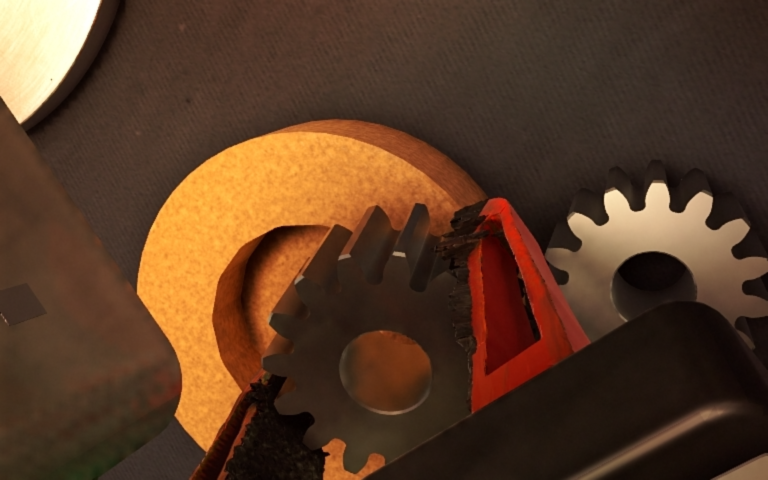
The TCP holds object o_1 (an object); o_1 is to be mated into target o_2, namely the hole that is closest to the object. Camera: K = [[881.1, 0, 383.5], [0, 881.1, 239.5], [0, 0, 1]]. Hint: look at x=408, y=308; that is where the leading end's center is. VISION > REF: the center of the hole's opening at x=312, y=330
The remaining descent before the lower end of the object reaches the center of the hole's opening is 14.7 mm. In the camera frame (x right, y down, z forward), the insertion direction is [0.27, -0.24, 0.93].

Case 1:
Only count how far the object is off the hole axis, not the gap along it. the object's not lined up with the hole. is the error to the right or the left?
to the right
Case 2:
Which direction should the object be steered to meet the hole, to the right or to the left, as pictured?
It should be steered to the left.
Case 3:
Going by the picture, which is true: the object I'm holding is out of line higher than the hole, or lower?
higher
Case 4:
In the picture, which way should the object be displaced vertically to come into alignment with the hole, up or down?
Down
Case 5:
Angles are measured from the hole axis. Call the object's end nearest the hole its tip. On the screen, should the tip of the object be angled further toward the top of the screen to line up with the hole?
No
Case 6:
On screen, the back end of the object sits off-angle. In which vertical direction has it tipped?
Down
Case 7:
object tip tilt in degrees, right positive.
-6
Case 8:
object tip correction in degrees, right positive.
6
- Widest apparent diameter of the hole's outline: 218 px
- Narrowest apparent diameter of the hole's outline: 193 px
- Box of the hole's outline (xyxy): [213, 225, 418, 432]
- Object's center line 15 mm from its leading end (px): x=395, y=344
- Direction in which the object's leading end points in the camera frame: [0.17, -0.35, 0.92]
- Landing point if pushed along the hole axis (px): x=425, y=285
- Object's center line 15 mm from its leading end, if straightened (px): x=387, y=335
